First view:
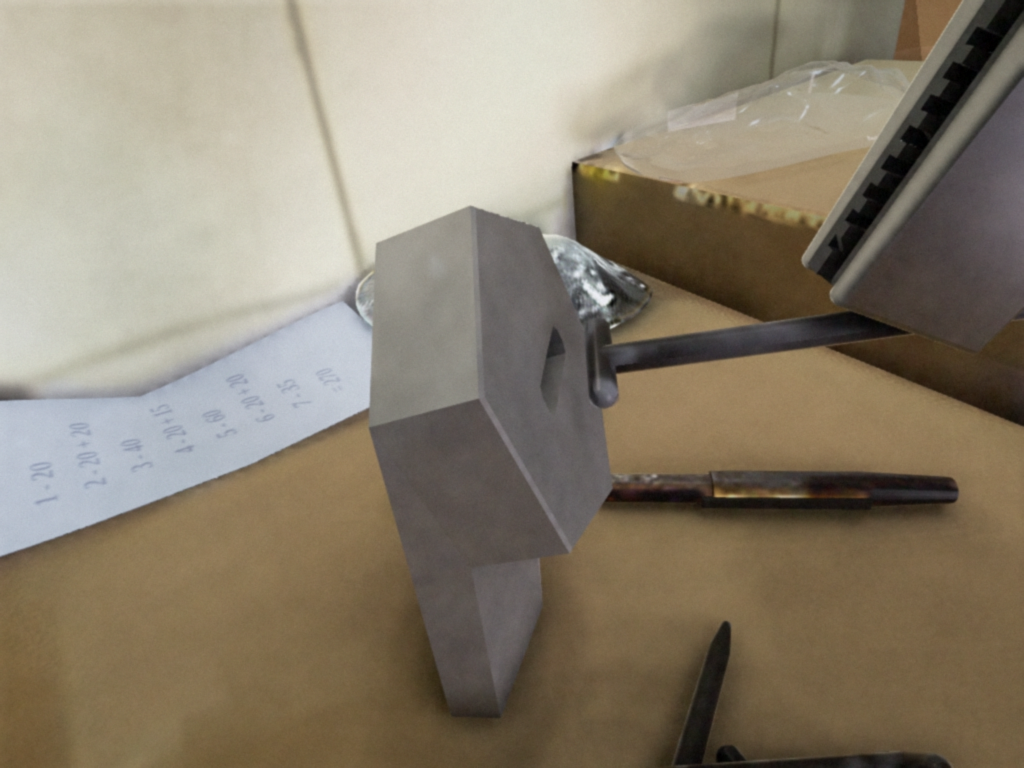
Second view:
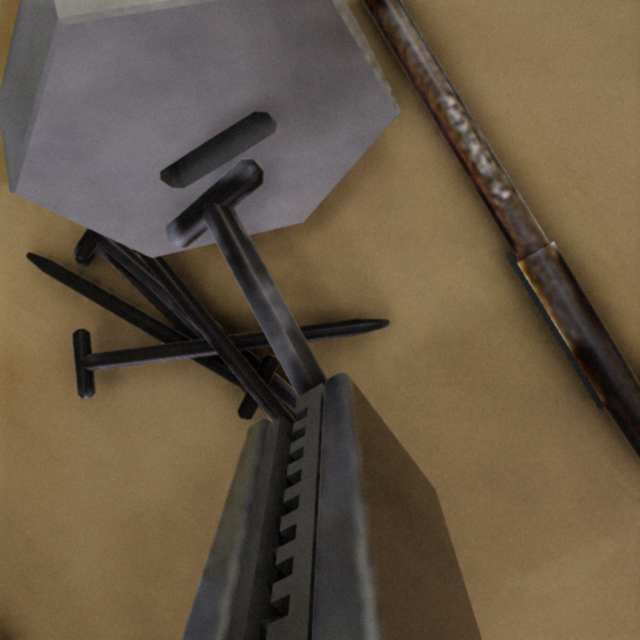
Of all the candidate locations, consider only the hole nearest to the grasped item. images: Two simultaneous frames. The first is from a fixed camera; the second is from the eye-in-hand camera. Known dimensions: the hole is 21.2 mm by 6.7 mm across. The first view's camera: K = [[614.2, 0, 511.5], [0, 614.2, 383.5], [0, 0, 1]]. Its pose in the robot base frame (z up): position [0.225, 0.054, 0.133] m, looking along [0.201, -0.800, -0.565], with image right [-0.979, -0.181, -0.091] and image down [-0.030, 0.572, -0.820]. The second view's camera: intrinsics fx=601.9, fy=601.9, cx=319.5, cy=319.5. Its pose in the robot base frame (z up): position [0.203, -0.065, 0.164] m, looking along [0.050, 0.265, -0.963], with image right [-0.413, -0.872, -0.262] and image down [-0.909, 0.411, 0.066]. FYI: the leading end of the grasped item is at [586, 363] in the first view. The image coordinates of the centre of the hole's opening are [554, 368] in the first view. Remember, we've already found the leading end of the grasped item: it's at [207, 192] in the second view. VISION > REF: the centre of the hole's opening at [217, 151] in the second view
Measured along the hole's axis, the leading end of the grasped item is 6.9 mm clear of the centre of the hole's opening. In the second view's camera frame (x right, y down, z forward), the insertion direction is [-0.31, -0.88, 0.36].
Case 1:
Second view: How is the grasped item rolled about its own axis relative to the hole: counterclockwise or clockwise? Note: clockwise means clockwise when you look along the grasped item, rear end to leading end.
counterclockwise
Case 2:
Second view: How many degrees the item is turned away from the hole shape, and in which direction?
9.2° counterclockwise
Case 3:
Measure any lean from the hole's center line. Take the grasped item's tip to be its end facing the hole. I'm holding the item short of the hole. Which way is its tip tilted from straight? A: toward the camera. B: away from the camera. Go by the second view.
A
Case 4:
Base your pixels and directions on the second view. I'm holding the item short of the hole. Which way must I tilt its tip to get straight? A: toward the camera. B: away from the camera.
B
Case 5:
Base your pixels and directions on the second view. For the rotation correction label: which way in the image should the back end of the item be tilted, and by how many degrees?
Left, 10.7°
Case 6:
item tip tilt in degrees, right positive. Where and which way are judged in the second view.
-10.7
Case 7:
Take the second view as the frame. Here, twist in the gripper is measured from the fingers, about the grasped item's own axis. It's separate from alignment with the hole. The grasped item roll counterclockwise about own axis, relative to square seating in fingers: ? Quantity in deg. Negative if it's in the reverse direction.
10.1
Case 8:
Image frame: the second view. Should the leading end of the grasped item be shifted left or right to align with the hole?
right
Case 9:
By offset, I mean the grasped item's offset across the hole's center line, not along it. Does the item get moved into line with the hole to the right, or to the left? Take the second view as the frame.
right
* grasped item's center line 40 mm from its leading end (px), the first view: [840, 328]
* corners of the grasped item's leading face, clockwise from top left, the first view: [581, 316], [585, 335], [591, 414], [588, 396]
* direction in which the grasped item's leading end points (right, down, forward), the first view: [-0.98, 0.13, 0.17]
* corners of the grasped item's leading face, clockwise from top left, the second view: [157, 226], [242, 150], [259, 156], [176, 229]
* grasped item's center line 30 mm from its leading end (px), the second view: [296, 358]
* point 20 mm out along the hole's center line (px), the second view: [250, 256]
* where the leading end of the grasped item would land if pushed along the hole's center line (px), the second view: [197, 158]
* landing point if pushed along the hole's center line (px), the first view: [549, 373]
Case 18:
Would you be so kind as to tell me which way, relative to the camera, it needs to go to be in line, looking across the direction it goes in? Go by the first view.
Away from the camera
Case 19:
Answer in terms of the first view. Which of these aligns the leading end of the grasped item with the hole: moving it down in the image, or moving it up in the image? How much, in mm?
up, 1 mm
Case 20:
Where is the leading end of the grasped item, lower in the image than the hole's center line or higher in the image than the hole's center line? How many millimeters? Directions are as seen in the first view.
lower, 1 mm
